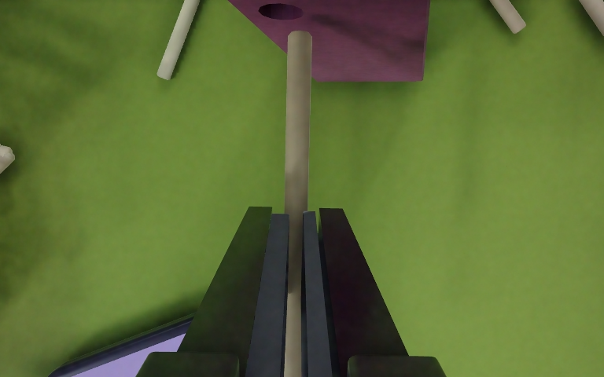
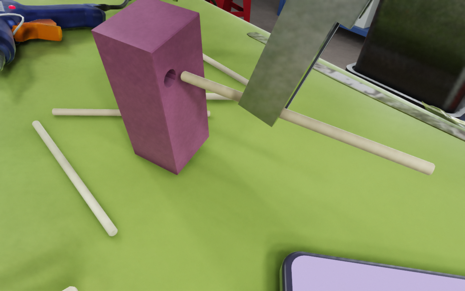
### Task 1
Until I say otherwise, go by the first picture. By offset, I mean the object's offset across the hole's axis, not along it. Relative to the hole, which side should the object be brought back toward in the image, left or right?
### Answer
Left
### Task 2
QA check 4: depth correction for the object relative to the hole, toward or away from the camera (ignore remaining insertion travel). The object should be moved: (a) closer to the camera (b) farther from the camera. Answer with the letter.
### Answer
b
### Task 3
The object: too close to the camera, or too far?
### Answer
Too close
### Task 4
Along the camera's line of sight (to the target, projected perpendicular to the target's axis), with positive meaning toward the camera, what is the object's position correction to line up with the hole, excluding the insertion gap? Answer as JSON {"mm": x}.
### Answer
{"mm": -1.7}
